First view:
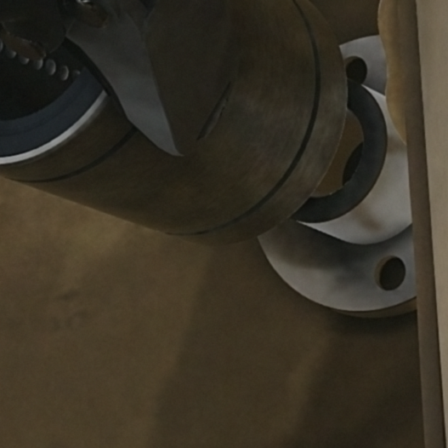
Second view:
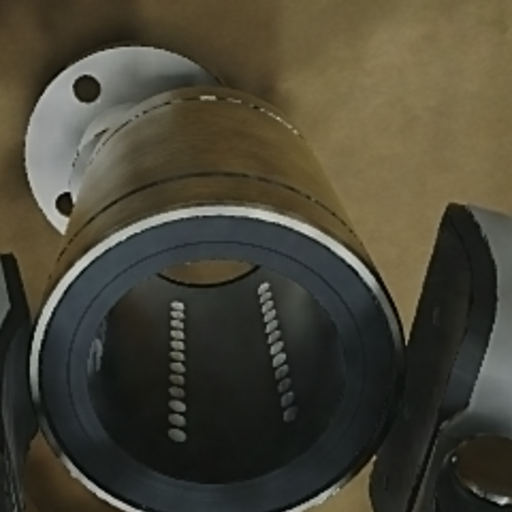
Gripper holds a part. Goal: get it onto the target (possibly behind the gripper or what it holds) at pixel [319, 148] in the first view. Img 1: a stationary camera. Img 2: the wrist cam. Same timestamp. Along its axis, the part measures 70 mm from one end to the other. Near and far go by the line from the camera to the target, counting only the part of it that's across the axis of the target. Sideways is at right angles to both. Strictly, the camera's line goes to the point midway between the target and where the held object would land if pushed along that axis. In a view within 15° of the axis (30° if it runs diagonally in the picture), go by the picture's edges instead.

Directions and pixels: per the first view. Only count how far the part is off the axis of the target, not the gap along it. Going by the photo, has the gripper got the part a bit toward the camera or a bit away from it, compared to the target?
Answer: A bit away from the camera, 15.1 mm.
